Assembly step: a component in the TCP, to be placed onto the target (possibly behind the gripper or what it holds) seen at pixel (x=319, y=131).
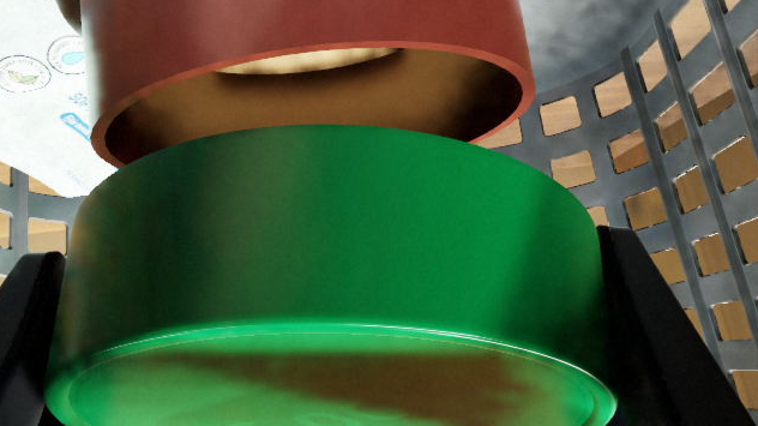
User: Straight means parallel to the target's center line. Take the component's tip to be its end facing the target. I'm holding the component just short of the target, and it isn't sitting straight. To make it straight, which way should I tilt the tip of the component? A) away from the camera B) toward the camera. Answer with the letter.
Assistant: B
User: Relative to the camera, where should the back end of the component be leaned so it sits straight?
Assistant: Away from the camera
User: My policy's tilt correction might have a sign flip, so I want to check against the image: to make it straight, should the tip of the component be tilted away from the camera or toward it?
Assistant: The tip should be tilted toward the camera.
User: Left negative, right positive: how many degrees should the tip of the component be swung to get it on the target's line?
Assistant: -8°
